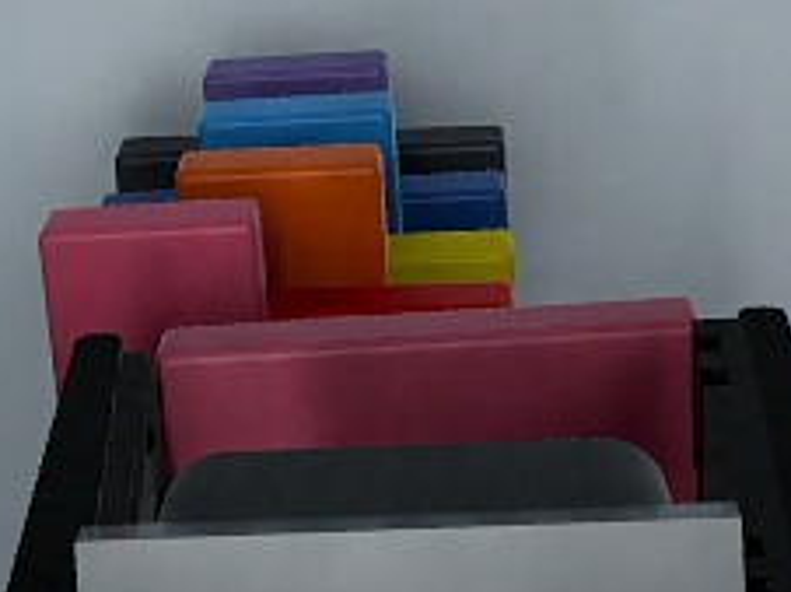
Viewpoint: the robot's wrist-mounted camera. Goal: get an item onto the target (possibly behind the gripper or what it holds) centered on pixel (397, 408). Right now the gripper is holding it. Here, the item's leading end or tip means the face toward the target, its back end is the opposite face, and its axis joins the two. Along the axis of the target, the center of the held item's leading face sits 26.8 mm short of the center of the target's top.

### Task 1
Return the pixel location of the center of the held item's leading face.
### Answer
(434, 423)
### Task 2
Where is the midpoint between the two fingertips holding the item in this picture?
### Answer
(432, 407)
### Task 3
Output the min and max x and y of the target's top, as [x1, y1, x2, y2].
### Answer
[268, 305, 525, 508]
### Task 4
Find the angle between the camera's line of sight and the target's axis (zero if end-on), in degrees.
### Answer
25.9°
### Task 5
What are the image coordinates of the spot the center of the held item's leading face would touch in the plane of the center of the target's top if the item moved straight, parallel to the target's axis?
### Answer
(435, 292)
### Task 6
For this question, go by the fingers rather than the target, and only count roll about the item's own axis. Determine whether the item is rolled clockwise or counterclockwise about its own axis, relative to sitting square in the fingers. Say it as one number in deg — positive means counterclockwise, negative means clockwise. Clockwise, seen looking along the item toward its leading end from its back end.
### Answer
1.3
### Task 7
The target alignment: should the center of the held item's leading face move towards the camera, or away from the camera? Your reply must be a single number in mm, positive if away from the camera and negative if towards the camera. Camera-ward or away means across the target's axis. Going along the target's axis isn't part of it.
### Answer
12
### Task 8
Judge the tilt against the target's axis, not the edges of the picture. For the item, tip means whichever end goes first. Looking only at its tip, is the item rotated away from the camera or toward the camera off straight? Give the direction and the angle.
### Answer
Away from the camera, 3.7°
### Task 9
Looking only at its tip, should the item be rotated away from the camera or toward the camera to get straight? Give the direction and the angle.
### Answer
Toward the camera, 3.7°
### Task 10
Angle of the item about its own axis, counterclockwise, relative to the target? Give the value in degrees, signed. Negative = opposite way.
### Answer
1.6
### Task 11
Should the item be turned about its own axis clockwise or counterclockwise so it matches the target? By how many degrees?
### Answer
Clockwise, 1.6°
